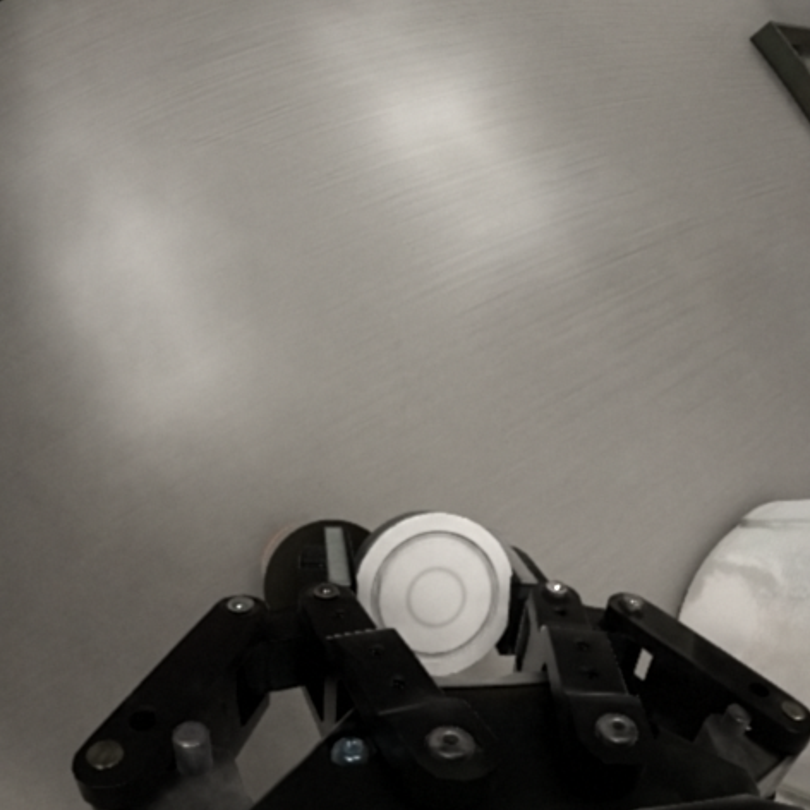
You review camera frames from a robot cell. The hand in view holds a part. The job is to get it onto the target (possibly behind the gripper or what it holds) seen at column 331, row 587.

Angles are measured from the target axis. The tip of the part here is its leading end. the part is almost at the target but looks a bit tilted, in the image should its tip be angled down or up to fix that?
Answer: its tip should be angled down.
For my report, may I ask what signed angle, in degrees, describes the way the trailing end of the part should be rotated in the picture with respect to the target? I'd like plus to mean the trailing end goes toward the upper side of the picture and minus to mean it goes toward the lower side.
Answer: +5°
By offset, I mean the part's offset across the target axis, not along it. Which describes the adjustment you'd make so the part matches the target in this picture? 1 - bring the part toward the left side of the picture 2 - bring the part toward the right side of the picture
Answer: 1
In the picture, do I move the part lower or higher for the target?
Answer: Move it lower in the picture.
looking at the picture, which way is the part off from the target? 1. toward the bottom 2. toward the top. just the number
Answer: 2
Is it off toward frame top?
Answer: Yes
